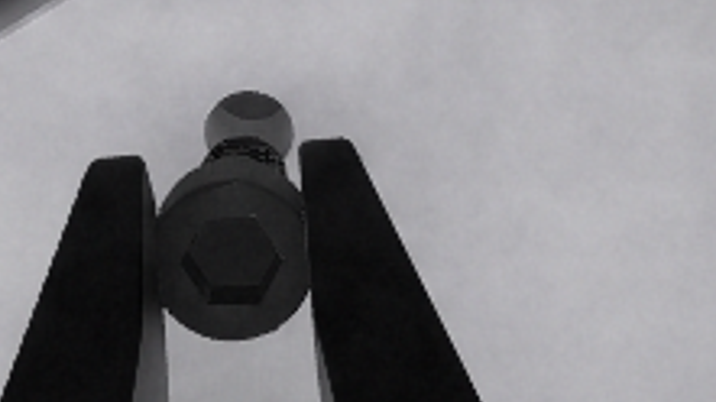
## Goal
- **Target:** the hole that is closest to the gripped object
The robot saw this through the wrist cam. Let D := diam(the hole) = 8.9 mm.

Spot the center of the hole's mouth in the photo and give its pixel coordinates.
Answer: (248, 132)
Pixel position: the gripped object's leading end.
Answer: (243, 177)
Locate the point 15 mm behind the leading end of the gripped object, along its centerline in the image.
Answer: (237, 218)
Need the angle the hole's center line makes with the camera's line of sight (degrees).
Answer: 23
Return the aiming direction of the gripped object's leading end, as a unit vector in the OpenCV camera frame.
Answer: [0.01, -0.09, 1.00]
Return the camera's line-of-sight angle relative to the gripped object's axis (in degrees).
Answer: 13
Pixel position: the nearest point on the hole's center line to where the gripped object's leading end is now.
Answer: (244, 199)
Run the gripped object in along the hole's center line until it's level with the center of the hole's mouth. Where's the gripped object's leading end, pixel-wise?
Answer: (248, 112)
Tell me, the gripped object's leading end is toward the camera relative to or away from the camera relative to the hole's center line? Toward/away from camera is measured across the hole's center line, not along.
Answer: Toward
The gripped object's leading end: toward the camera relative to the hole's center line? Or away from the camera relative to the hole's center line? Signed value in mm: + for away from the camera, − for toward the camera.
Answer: -2.2
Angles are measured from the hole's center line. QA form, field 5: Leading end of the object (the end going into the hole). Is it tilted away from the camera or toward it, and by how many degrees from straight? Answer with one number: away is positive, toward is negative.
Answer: 12°
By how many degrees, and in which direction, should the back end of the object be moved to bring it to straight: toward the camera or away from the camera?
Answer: 12°, away from the camera
